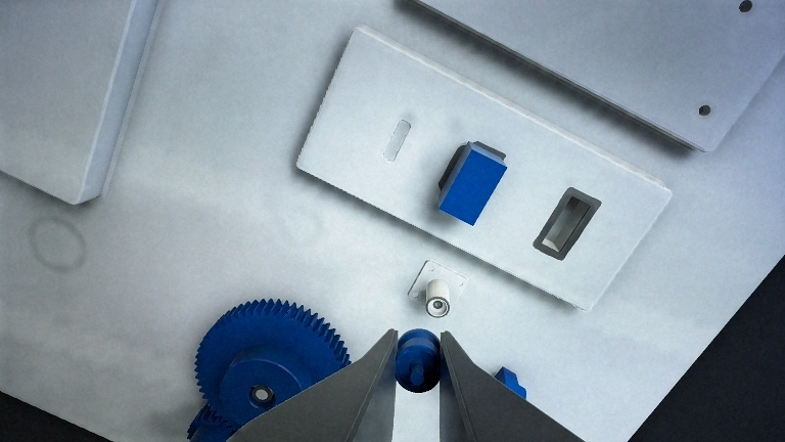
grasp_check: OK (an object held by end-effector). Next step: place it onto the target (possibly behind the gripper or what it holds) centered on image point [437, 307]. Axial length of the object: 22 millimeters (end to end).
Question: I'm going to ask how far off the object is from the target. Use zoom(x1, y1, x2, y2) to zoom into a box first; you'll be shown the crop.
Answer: zoom(330, 260, 490, 420)
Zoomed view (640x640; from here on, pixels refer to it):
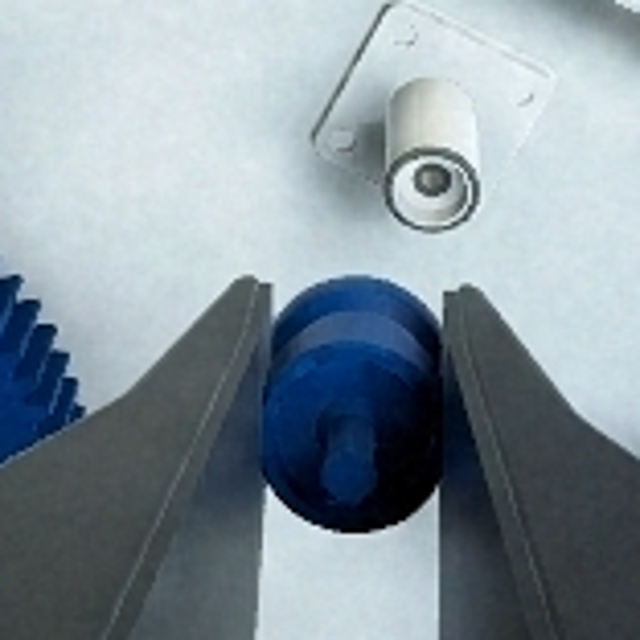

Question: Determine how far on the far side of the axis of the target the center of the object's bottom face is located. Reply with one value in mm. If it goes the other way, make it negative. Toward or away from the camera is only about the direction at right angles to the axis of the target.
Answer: +2.6

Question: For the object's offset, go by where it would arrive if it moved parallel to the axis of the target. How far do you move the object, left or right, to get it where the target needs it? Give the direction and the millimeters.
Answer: 5.7 mm right

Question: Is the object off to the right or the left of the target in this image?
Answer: The left

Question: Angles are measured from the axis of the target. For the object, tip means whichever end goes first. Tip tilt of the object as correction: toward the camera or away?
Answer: As correction, the tip should be tilted 14.4° toward the camera.

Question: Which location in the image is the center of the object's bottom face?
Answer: [357, 368]

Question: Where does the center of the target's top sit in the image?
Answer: [432, 192]

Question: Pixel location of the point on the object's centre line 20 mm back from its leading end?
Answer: [349, 467]

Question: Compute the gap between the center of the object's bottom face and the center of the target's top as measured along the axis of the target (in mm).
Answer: 23.9 mm

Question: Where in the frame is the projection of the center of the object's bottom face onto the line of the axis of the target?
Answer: [433, 342]

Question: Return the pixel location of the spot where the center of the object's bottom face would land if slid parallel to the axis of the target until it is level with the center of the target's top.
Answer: [366, 216]

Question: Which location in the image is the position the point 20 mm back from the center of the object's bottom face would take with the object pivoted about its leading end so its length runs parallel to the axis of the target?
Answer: [347, 537]

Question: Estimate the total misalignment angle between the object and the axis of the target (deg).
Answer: 14.4 degrees
